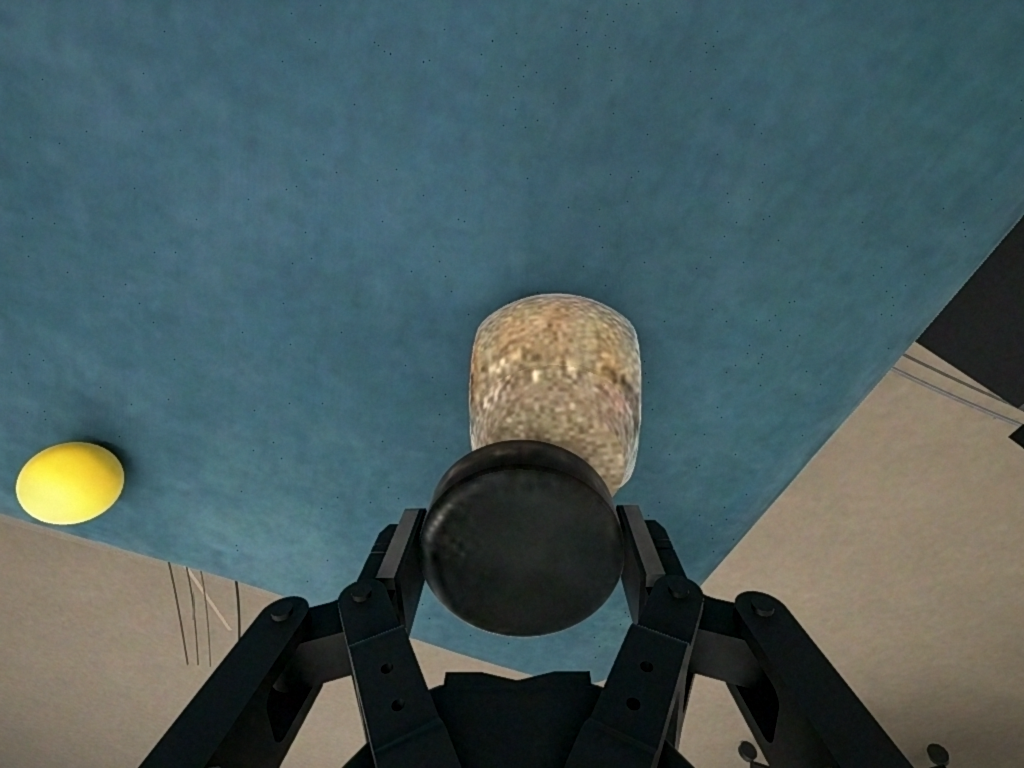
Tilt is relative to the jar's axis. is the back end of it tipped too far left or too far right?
right
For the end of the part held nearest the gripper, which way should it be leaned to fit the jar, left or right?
left
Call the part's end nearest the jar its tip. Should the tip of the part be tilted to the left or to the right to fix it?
The tip should be tilted to the right.
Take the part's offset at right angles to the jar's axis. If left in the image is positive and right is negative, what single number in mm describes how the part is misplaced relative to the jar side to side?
+10.1 mm
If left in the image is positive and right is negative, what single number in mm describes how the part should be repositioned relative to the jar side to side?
-10.1 mm
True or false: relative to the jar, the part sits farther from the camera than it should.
True
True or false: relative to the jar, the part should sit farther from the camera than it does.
False
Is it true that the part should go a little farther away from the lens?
No
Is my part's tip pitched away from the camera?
Yes.
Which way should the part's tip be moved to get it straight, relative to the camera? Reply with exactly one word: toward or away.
toward
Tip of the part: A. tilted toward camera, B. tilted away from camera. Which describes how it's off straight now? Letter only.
B
